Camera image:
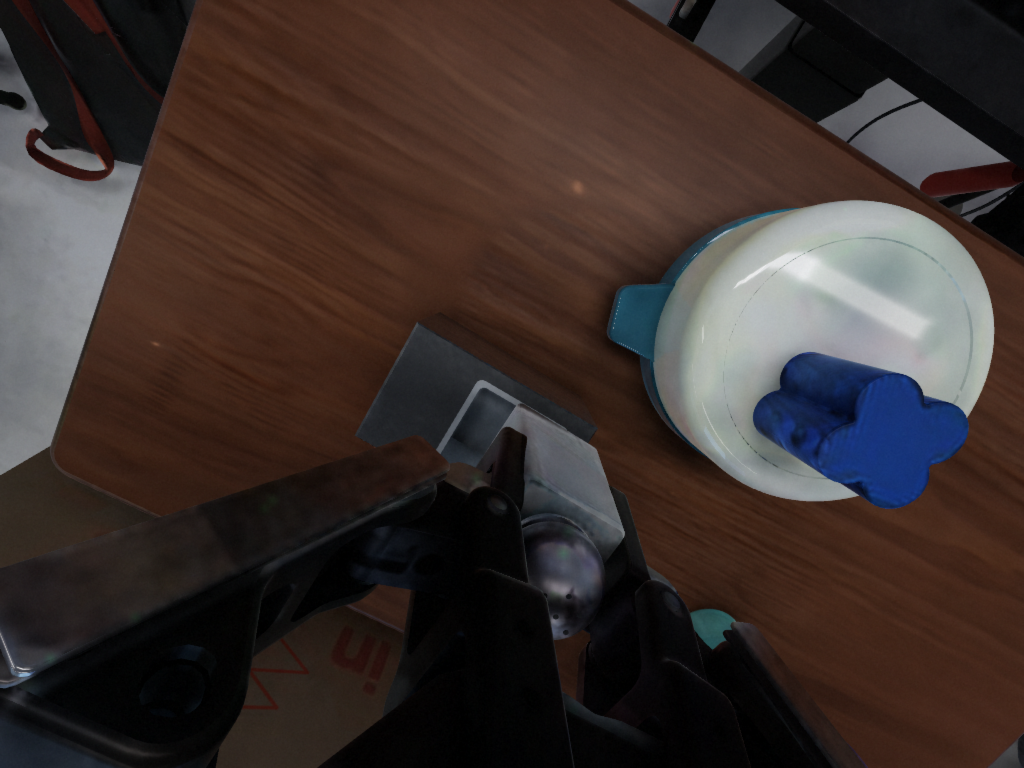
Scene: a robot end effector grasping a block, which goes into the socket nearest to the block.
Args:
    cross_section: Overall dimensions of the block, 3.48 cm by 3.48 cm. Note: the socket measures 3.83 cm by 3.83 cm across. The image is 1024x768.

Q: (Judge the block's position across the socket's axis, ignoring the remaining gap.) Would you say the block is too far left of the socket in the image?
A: No
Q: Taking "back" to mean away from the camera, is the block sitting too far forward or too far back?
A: too far forward
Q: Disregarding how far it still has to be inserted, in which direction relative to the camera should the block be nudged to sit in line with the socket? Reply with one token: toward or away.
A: away
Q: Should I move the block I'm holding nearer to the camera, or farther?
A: I should move it farther.
